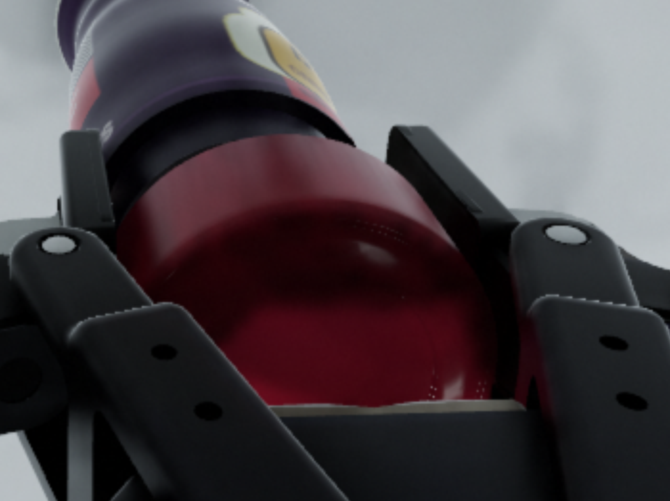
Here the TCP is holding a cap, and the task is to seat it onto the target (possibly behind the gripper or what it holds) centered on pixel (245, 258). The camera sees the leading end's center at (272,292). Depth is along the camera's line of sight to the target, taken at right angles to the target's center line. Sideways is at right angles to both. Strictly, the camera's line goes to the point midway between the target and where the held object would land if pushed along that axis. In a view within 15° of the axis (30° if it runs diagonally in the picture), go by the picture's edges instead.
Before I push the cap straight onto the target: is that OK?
No. Swing the cap's back end 4 degrees away from the camera, pivoting on its leading end. Move the cap 1.8 mm left and 0.6 mm away from the camera. Then guide it straight on.

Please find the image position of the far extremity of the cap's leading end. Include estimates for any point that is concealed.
(324,424)

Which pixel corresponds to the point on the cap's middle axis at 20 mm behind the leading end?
(305,377)

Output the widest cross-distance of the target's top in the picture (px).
270 px

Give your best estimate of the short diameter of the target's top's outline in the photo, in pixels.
221 px

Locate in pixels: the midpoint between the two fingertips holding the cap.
(240,172)

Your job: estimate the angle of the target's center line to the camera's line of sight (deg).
36 degrees

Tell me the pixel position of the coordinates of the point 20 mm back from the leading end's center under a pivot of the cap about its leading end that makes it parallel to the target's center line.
(310,385)

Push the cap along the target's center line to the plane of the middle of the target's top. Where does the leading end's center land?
(255,251)
